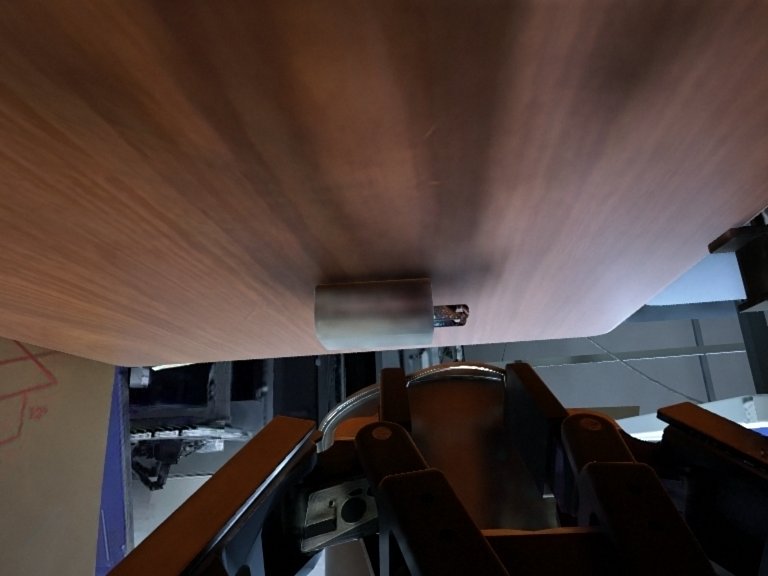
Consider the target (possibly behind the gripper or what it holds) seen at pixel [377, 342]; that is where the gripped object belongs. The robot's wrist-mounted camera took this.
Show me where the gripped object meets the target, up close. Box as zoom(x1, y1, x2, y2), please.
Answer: zoom(200, 196, 580, 576)
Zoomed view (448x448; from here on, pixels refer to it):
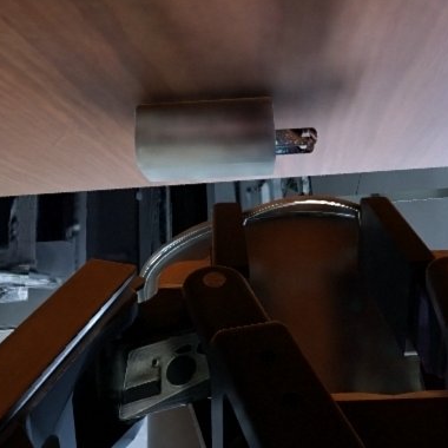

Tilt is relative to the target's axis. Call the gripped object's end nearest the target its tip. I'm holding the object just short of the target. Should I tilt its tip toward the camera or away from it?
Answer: Toward the camera.

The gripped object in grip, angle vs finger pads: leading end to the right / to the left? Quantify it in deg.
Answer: 1 deg left

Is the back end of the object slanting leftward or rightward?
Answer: It slants rightward.

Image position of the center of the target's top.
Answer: (208, 172)

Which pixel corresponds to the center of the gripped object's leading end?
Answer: (280, 281)

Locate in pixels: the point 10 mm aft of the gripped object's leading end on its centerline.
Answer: (284, 309)

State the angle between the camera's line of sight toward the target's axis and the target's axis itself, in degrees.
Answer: 79

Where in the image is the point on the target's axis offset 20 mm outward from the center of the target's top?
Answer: (211, 228)

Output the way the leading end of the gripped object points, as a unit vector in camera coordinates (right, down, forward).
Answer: [-0.06, -0.75, 0.66]

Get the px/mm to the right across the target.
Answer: 2.8

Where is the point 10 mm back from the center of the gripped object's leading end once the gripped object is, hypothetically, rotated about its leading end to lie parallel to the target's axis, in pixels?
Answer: (282, 311)
